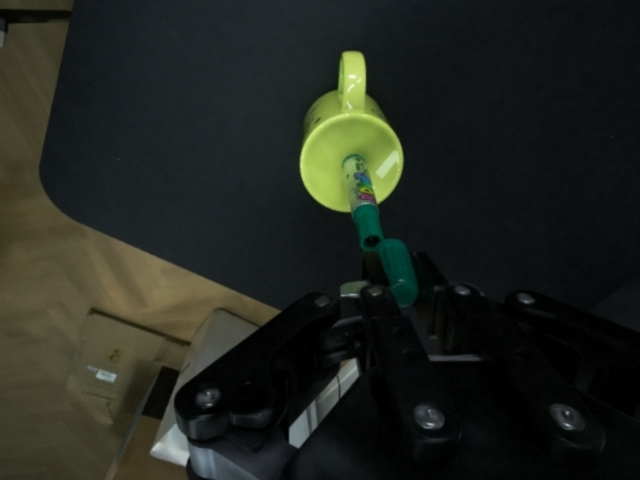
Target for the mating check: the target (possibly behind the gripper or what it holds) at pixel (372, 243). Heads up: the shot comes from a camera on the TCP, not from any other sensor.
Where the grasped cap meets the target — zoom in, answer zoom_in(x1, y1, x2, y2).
zoom_in(320, 190, 470, 340)
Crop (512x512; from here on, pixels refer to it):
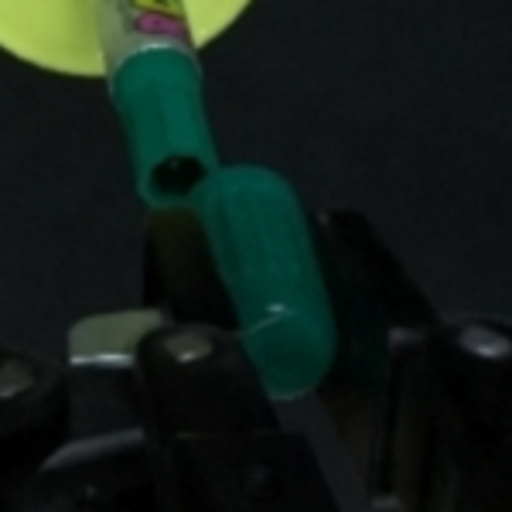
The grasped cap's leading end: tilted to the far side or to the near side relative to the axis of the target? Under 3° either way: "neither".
Far side
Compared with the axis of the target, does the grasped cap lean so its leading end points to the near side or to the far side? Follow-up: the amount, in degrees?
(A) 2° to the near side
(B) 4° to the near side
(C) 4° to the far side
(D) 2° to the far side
C
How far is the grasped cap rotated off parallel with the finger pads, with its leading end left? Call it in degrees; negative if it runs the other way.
-1
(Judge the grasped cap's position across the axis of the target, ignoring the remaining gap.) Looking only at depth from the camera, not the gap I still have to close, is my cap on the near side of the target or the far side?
It's on the near side.
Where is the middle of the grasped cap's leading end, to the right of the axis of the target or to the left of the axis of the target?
Right
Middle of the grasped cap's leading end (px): (237,218)
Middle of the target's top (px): (179,182)
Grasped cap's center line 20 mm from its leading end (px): (260,298)
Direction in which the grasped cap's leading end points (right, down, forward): [0.02, -0.47, 0.88]
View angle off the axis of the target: 34°
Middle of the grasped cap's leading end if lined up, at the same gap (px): (194,246)
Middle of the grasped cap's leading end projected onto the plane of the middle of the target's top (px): (218,155)
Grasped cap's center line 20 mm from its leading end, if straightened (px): (263,306)
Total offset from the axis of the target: 7.5 mm
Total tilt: 4°
